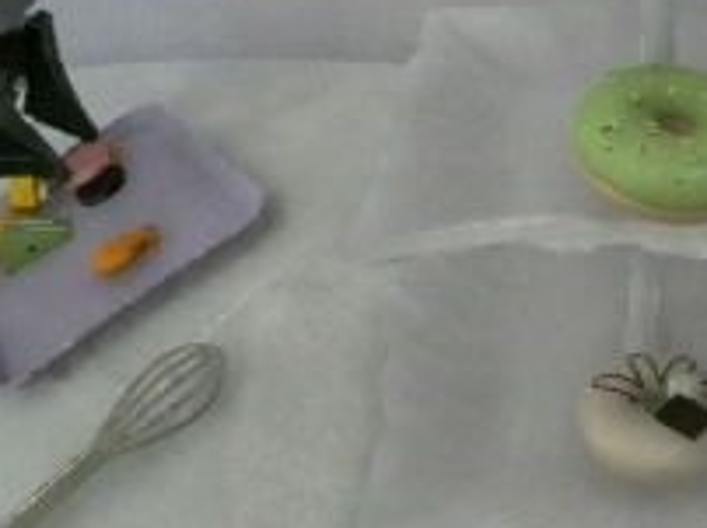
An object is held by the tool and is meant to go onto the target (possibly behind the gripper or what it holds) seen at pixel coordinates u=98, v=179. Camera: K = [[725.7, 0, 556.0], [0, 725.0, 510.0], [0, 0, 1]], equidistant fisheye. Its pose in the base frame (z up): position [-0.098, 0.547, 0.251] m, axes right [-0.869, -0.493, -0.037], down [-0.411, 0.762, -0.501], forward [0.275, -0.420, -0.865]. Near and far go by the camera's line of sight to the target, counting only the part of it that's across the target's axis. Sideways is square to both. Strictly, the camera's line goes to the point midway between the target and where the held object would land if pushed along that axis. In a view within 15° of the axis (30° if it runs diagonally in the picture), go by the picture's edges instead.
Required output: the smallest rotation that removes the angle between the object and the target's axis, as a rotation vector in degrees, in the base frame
[7, 3, 0]

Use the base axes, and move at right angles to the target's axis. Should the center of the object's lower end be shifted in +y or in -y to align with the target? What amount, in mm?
Can't tell exactly from this view: somewhere between 8 mm -y and 5 mm +y. A closer look or another angle would help.

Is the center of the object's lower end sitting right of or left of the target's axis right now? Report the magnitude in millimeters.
Unclear from this view: somewhere between 7 mm left and 5 mm right. A closer look or another angle would help.

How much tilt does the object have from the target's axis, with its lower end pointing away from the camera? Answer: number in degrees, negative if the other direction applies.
5

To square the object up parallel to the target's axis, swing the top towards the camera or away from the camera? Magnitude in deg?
away, 5°

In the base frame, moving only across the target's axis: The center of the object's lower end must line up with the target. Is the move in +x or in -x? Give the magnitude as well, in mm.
Hard to tell from this view: somewhere between 25 mm -x and 1 mm +x. I'd look again from closer, or from another side.
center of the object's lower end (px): (86, 169)
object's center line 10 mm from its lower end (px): (80, 160)
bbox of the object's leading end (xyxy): [64, 150, 108, 188]
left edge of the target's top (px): (74, 194)
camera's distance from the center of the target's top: 65.9 cm

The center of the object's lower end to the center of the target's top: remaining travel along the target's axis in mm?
Hard to tell at this size: about 0 to 22 mm. A closer look would help.
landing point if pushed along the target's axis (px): (92, 182)
